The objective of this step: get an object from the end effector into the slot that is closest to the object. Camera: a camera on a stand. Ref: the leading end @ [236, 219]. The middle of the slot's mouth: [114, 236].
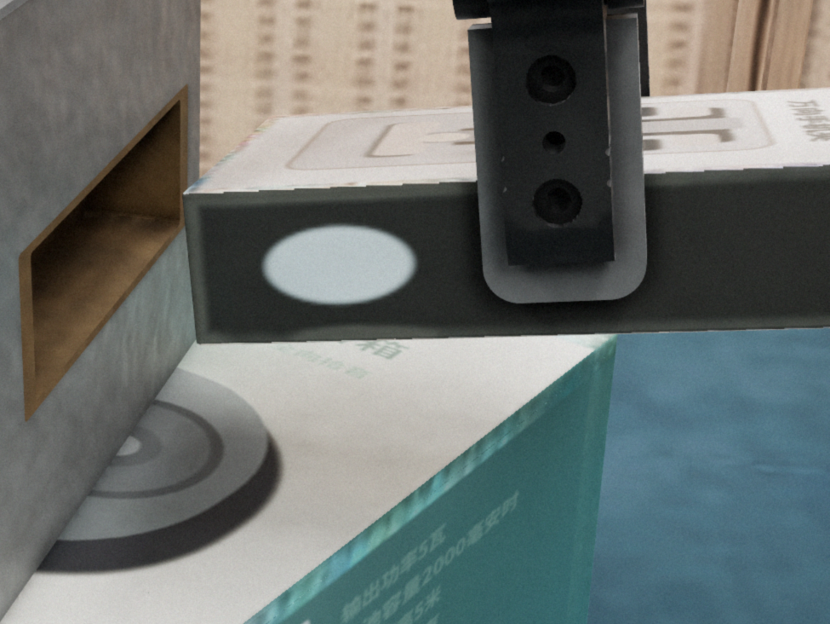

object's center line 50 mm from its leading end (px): [545, 205]
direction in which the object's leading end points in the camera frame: [-0.98, 0.03, 0.19]
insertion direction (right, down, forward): [-0.97, -0.14, 0.21]
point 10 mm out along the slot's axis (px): [172, 244]
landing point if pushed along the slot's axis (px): [119, 204]
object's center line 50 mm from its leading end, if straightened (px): [542, 258]
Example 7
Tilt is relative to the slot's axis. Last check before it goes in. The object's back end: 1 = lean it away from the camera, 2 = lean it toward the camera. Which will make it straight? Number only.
2
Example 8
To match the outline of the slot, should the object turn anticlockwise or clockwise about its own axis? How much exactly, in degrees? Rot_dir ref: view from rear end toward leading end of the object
anticlockwise, 10°
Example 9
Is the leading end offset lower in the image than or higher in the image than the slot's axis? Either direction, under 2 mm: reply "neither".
higher
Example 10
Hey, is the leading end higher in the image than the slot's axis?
yes
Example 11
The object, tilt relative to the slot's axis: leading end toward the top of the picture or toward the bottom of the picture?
down
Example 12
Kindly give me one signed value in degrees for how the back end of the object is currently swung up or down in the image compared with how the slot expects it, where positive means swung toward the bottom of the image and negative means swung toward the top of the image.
-10°
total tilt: 10°
